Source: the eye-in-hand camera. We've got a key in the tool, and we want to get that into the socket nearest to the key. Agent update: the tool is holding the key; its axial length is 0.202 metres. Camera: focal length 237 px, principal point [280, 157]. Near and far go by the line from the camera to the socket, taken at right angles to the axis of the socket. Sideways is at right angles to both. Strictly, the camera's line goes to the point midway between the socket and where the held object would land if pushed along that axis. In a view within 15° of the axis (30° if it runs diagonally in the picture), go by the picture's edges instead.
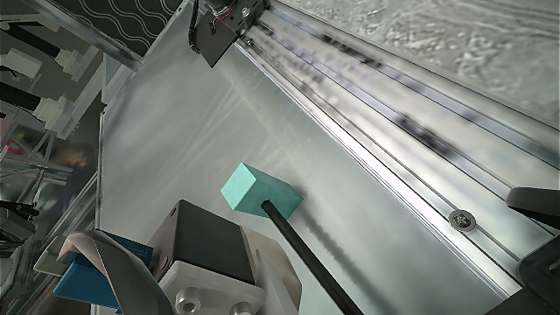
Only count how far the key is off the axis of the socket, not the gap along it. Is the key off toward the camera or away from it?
toward
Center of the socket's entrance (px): [265, 204]
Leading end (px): [267, 206]
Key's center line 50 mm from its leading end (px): [309, 259]
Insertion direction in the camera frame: [-0.55, -0.51, 0.66]
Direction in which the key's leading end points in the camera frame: [-0.55, -0.50, 0.67]
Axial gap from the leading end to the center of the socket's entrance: 4.8 mm
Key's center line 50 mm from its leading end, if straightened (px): [309, 259]
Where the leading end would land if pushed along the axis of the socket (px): [264, 202]
